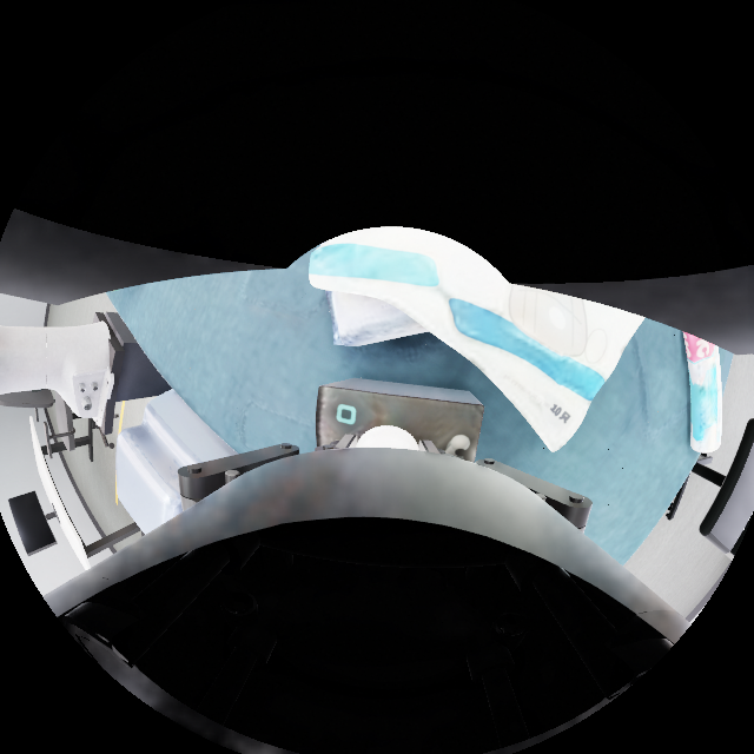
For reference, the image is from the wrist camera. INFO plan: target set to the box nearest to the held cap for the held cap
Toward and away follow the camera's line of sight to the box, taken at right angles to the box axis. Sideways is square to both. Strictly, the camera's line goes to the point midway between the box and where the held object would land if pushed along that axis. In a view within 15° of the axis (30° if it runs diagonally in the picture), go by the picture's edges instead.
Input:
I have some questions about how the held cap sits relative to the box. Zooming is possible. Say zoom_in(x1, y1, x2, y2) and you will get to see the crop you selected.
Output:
zoom_in(220, 270, 550, 600)
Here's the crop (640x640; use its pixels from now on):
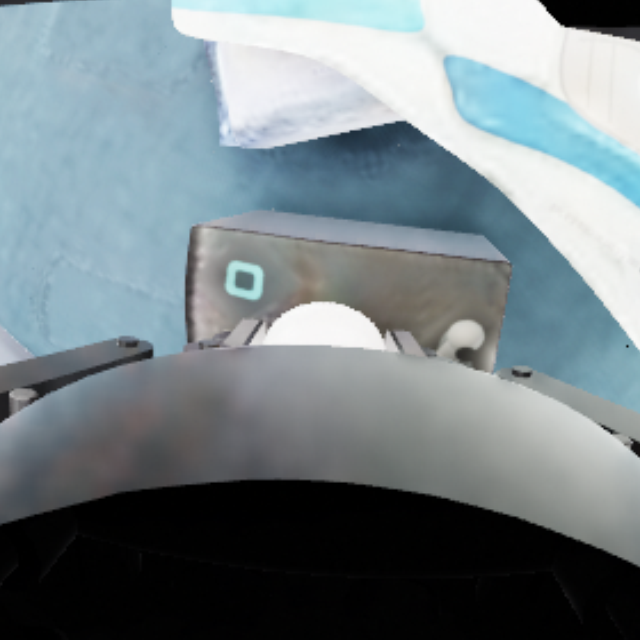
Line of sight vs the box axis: 25°
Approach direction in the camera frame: [0.22, -0.06, 0.97]
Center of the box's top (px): [327, 387]
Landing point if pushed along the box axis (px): [329, 348]
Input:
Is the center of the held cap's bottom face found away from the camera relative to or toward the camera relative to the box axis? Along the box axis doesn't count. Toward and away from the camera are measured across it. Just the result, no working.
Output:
Toward
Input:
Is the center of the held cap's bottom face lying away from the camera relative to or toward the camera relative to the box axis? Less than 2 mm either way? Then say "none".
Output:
Toward
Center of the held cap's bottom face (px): [323, 358]
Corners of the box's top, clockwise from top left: [188, 220], [514, 262], [455, 526], [177, 471]
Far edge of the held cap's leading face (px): [299, 403]
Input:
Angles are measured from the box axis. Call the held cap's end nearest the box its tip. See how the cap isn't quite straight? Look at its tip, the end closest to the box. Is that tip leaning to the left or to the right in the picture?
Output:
Left
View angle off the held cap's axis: 30°
